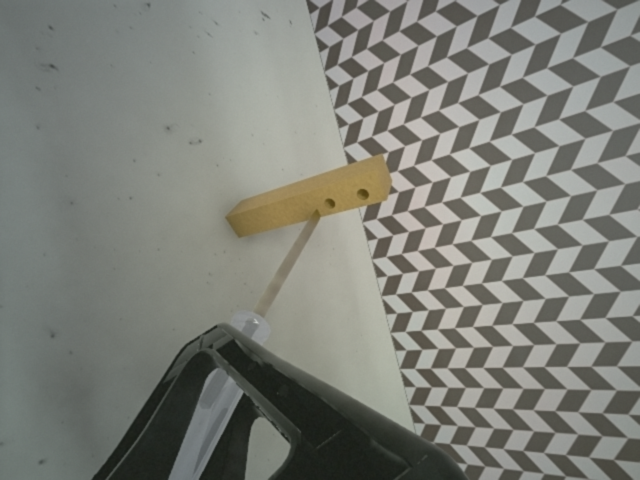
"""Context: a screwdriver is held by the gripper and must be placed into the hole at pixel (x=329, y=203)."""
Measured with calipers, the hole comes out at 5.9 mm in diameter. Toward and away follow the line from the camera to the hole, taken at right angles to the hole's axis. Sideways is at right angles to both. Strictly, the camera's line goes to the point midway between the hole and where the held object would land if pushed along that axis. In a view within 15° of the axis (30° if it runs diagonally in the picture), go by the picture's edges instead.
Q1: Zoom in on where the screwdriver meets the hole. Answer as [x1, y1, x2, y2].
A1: [260, 170, 360, 270]
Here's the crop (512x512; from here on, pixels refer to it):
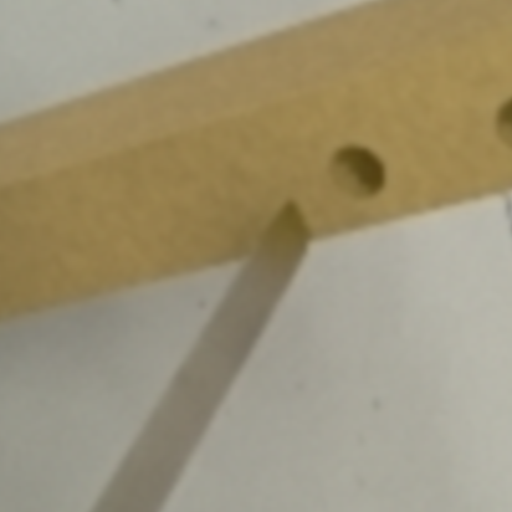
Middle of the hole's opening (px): (356, 172)
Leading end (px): (300, 217)
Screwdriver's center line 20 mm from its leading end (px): (230, 333)
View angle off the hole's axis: 35°
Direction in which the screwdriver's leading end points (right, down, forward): [0.31, -0.59, 0.75]
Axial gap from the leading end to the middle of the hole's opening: 3 mm
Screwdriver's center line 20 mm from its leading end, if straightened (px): (231, 333)
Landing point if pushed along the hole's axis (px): (308, 202)
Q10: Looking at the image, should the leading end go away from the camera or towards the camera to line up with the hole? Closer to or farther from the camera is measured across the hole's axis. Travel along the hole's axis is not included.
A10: Towards
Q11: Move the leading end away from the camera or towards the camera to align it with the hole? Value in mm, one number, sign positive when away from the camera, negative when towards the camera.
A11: -6
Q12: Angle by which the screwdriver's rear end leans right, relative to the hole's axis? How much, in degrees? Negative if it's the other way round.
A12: 0
